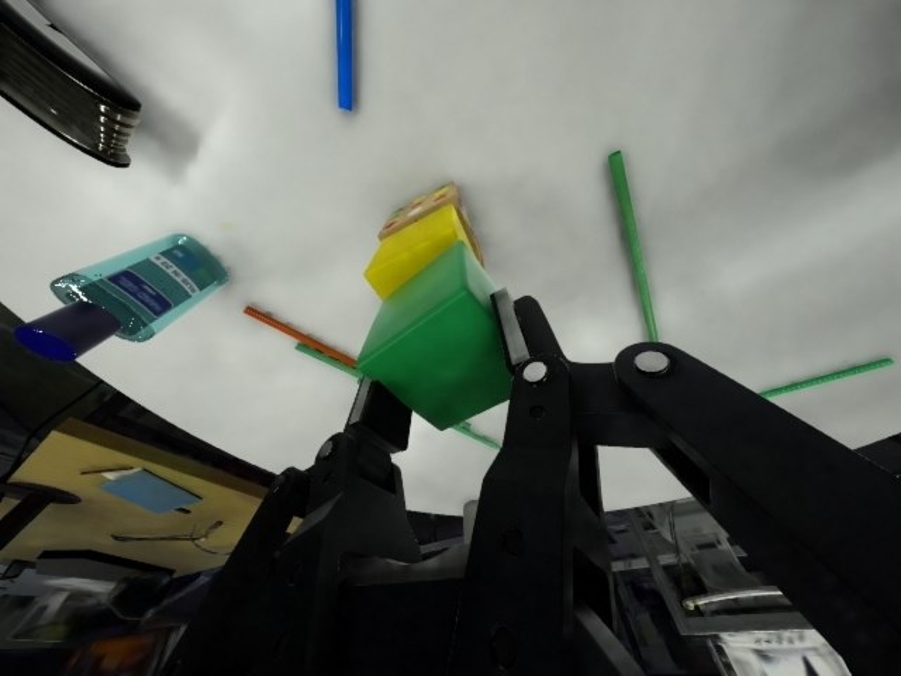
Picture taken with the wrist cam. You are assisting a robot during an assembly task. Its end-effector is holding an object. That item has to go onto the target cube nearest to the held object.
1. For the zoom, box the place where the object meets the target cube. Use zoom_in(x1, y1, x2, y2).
zoom_in(290, 170, 570, 450)
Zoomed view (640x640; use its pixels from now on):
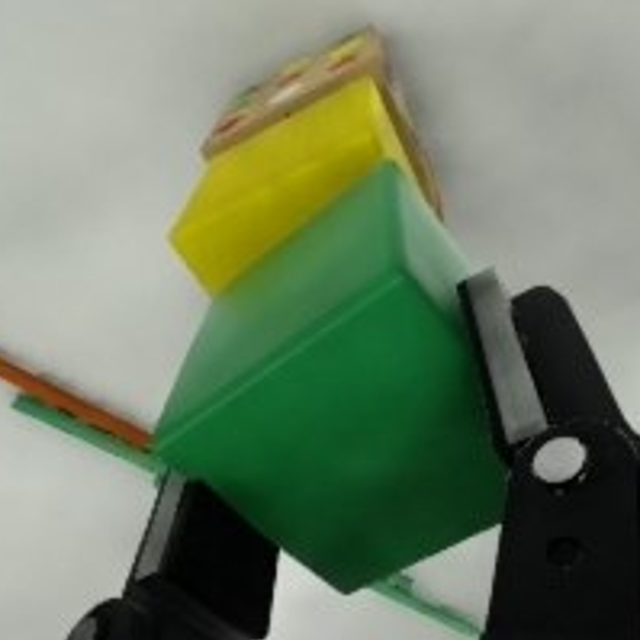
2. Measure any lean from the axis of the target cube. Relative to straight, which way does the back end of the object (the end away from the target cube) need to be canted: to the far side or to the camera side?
Far side
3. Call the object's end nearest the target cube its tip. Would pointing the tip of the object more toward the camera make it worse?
No
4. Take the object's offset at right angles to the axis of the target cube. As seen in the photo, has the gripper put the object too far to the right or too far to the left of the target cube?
It has put it too far to the right.
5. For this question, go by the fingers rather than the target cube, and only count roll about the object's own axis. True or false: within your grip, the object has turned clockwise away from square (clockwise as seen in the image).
False
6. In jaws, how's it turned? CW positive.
-7°
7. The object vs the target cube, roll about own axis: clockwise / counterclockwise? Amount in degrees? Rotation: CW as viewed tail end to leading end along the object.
12 degrees counterclockwise
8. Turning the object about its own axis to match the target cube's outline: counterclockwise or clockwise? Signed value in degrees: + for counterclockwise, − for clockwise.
-12
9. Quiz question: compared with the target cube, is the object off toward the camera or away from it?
Away from it
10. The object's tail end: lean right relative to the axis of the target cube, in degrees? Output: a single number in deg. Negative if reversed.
-1
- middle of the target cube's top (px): (321, 285)
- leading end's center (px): (367, 310)
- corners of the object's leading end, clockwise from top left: (211, 293), (389, 151), (518, 327), (351, 427)
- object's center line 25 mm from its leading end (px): (367, 375)
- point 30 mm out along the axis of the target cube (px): (313, 366)
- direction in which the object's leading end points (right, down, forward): [0.00, -0.59, 0.81]
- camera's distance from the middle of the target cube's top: 13.7 cm
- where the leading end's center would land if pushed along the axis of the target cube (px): (367, 299)
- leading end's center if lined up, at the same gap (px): (320, 296)
